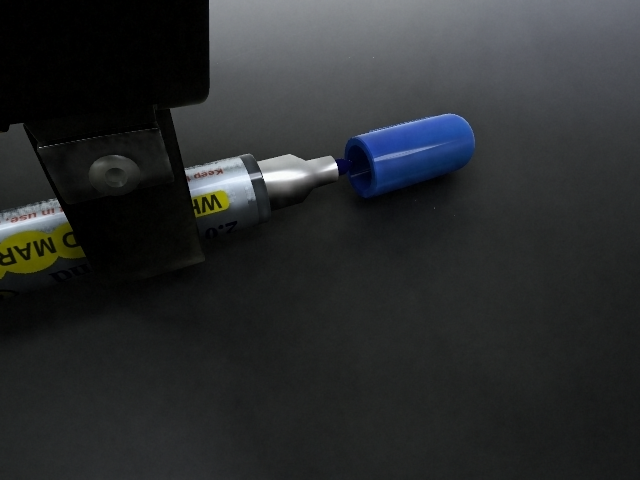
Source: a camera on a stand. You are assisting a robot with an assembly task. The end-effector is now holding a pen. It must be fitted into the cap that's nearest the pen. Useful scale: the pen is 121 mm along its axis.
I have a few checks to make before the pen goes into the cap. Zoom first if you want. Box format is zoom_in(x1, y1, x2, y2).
zoom_in(240, 100, 370, 230)
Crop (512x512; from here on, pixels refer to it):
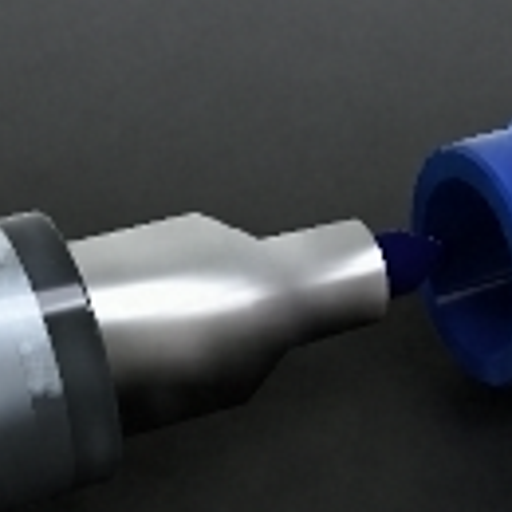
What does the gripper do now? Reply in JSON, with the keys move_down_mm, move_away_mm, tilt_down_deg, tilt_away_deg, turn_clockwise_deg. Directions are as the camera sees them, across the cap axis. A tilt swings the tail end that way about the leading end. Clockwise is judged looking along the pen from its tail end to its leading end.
{"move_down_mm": 1.8, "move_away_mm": 0.9, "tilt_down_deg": 1, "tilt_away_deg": 0, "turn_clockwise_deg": 0}
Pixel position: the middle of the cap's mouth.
x=468, y=269
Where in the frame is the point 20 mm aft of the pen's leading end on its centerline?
x=179, y=319
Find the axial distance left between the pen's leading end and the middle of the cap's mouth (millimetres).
2
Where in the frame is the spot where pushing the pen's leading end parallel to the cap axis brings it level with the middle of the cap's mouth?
x=468, y=243
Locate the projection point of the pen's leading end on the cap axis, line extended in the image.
x=444, y=276
